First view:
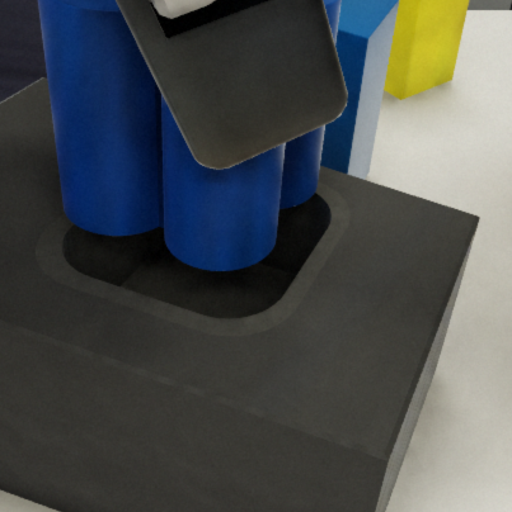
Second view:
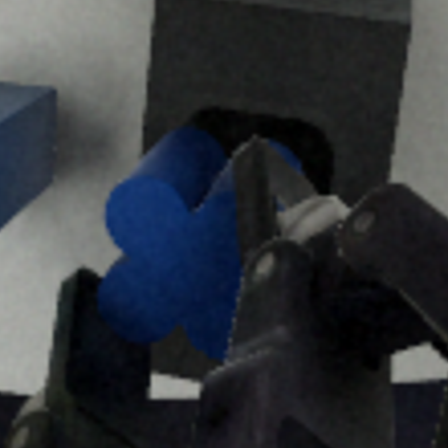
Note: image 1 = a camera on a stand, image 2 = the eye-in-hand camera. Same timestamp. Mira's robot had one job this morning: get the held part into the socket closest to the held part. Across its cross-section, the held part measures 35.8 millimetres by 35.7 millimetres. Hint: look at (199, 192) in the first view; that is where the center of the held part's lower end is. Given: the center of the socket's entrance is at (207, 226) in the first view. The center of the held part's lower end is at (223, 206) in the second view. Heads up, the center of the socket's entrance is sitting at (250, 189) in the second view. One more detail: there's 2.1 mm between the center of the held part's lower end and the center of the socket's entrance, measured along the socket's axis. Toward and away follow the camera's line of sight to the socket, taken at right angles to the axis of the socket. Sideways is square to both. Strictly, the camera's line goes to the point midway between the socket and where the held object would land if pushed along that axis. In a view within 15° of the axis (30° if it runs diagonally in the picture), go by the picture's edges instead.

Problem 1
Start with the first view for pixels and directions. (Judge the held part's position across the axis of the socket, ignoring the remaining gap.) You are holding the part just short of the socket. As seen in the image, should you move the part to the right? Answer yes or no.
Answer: Yes
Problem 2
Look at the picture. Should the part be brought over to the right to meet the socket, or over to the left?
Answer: right
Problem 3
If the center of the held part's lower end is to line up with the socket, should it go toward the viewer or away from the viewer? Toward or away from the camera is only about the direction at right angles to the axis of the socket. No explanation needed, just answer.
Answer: toward
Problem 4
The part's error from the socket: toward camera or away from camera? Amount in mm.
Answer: Away from camera, 7.0 mm.
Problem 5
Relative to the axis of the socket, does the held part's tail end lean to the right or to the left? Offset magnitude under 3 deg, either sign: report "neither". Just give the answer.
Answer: neither
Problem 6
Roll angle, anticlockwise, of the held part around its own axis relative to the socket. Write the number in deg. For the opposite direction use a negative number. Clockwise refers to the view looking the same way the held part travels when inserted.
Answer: 0
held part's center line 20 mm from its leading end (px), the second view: (206, 236)
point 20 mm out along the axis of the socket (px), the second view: (235, 218)
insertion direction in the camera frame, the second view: [0.21, -0.19, 0.96]
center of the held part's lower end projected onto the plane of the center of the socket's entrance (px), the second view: (225, 203)
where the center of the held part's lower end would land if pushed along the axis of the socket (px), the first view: (199, 201)
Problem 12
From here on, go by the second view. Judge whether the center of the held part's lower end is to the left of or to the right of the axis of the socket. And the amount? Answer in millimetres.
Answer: 3.7 mm left
